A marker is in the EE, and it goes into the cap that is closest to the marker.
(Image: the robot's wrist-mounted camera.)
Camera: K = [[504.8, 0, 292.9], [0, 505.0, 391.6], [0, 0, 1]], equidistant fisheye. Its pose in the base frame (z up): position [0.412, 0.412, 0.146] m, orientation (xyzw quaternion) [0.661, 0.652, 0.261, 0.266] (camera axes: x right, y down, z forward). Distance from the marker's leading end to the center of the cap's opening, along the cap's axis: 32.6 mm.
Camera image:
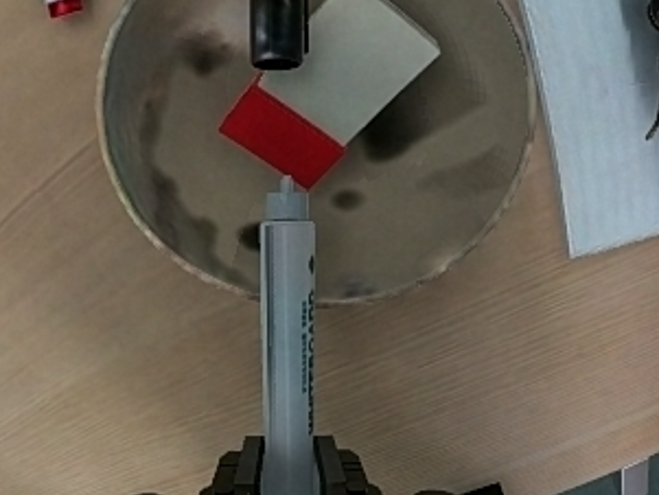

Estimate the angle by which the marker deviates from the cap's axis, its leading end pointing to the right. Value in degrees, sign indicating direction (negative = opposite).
0
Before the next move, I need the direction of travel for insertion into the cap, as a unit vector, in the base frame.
[-0.93, 0.00, -0.38]
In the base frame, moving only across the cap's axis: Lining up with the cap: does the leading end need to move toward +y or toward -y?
-y
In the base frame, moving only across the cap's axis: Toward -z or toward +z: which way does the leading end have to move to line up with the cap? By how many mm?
Hard to tell from this view: probably between 9.0 mm -z and 2.0 mm +z. I'd look again from closer, or from another side.
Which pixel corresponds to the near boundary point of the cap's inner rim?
(276, 58)
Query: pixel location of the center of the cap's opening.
(277, 64)
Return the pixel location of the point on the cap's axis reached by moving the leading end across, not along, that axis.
(278, 175)
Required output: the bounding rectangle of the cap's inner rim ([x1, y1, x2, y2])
[254, 58, 300, 70]
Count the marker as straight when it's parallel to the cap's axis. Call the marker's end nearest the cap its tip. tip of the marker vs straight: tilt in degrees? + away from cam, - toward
+4°
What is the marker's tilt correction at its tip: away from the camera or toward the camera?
The tip needs 4° toward the camera.
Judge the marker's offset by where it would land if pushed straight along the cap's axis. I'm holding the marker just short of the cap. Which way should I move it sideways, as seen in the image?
Left.
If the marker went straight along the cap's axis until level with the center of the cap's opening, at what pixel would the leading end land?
(285, 63)
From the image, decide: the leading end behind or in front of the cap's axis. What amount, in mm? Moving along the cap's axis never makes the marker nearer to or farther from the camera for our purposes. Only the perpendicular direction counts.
Unclear from this view: somewhere between 8.0 mm in front and 2.0 mm behind. I'd look again from closer, or from another side.
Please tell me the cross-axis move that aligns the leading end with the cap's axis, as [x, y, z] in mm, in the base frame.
[0.5, -2.3, -1.4]
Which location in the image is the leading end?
(286, 175)
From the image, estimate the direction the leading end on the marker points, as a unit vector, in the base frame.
[-0.90, 0.01, -0.44]
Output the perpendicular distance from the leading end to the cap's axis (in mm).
2.7 mm
